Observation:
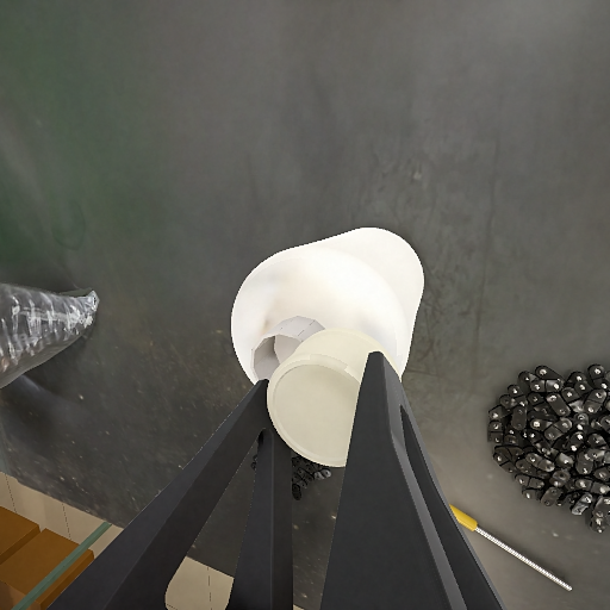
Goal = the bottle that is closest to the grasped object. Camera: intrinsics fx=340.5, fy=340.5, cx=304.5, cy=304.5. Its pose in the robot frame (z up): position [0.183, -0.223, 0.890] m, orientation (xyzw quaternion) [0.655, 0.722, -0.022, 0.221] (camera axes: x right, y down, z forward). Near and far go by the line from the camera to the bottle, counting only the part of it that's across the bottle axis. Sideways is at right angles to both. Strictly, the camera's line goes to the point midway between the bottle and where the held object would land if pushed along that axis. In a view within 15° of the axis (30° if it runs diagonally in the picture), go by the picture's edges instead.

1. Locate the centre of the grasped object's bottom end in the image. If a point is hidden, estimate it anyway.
(344, 379)
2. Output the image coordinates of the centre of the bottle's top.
(284, 368)
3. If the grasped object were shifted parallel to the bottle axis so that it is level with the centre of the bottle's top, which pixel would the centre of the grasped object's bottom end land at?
(349, 370)
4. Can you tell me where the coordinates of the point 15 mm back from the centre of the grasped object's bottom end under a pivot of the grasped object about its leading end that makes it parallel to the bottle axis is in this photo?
(333, 400)
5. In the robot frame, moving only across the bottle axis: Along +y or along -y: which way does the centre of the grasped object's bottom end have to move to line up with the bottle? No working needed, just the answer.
-y
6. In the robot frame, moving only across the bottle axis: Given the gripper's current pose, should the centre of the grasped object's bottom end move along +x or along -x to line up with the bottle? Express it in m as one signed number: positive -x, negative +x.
-0.0051
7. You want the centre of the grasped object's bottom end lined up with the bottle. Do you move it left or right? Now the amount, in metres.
0.0210 m left
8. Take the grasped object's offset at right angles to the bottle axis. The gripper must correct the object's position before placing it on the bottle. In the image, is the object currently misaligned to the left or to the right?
To the right
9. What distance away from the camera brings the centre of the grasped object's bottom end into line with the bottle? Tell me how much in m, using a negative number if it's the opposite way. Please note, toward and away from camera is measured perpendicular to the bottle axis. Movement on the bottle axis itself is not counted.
+0.0178
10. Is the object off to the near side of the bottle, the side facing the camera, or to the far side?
near
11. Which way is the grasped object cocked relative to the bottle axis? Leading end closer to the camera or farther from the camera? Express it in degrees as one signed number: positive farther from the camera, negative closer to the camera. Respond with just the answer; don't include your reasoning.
+1
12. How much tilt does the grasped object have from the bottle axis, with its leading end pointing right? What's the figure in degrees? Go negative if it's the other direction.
+4
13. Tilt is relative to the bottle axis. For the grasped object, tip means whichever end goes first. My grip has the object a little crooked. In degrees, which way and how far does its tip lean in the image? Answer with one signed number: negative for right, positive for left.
-4°
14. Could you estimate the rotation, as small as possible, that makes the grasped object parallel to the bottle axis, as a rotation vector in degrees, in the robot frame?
[-4, 3, 0]
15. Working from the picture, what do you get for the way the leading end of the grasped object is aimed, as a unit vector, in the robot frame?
[0.04, 0.06, -1.00]
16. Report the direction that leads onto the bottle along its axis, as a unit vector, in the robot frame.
[0.00, 0.00, -1.00]
